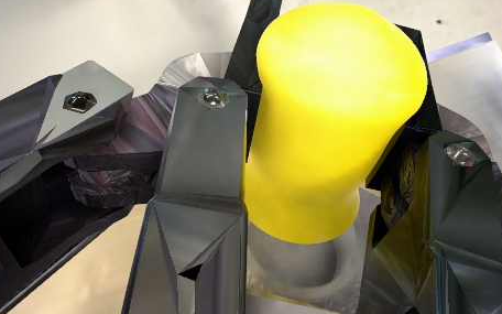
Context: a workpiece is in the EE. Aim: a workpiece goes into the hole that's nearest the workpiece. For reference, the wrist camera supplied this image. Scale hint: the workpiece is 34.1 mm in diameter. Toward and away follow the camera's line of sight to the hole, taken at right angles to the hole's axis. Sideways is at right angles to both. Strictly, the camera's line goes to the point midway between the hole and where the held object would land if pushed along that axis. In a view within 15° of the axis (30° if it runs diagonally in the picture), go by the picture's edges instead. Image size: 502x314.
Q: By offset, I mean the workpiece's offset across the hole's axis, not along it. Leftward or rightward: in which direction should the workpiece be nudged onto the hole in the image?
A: Rightward
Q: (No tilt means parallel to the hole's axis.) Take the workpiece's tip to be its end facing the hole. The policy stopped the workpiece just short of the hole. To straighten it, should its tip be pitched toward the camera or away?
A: Its tip should be pitched away from the camera.
